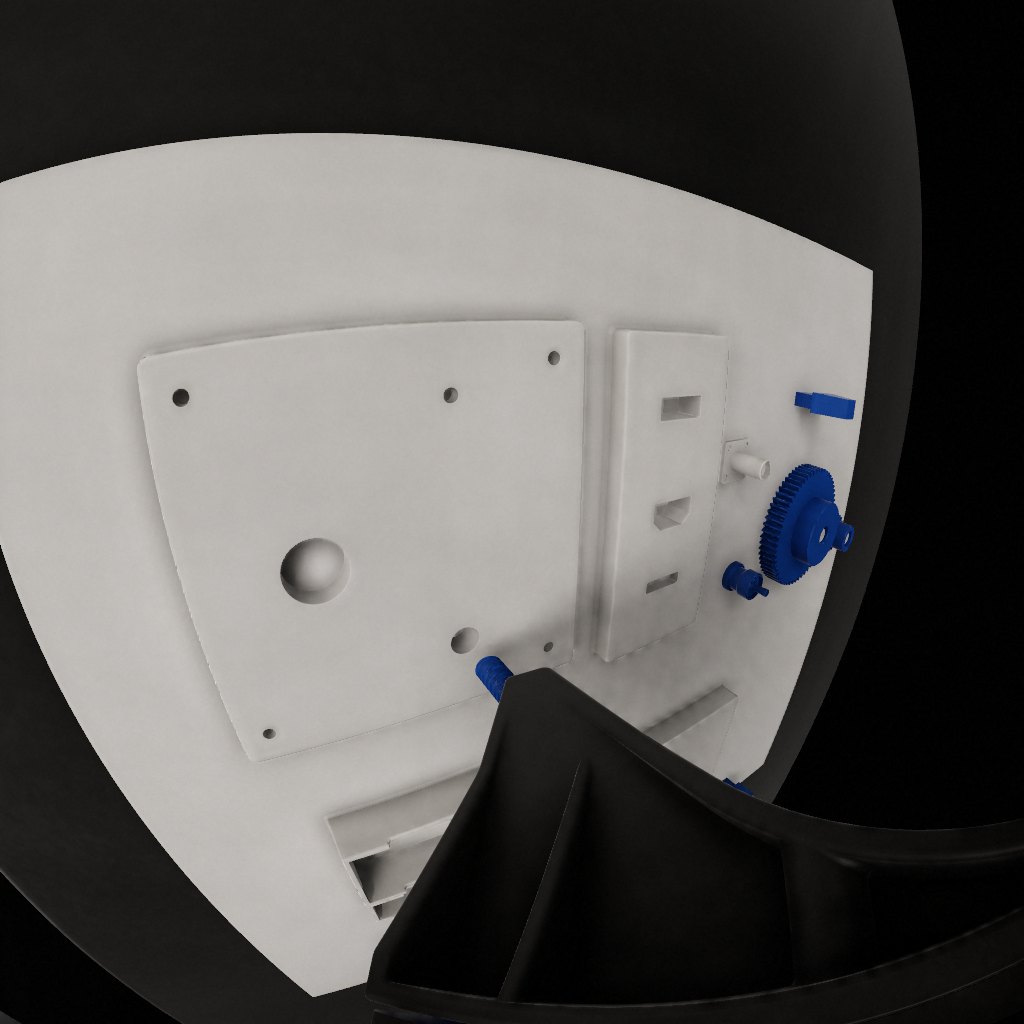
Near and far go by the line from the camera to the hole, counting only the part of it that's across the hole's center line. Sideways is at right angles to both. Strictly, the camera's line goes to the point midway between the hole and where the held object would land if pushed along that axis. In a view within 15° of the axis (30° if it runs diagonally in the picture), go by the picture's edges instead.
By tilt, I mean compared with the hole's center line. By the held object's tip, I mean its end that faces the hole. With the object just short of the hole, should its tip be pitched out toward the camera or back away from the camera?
Out toward the camera
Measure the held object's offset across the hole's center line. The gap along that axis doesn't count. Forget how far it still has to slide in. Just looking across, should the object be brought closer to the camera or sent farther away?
closer
